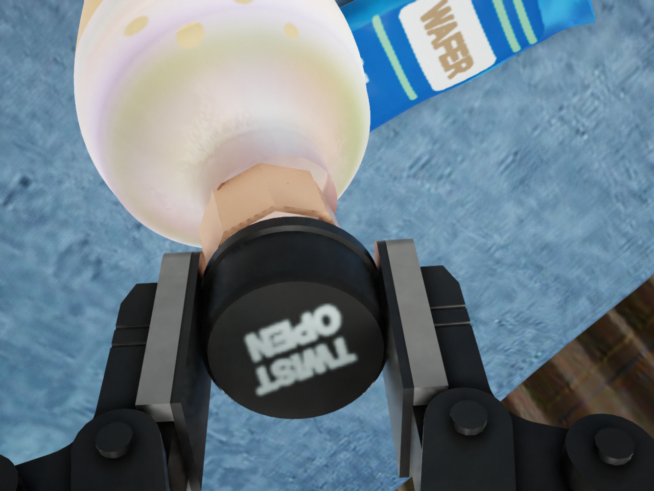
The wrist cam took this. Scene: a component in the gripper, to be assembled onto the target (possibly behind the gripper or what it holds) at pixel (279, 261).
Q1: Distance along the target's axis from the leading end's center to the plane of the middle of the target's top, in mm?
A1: 9.3 mm

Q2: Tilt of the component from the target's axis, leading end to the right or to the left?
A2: Right

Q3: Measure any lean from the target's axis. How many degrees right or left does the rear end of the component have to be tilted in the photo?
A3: 10° right.

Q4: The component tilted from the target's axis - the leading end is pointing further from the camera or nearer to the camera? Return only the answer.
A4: Further

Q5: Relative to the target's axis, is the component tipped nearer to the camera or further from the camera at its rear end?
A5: Nearer

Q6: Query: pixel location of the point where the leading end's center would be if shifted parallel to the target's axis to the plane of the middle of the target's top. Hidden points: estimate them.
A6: (280, 261)

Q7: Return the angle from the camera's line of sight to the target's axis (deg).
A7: 43°

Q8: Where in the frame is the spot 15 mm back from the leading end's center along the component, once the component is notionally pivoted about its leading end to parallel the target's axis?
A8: (311, 354)

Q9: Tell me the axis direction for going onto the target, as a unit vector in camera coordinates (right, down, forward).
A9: [-0.26, -0.63, 0.73]

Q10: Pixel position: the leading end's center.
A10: (291, 294)
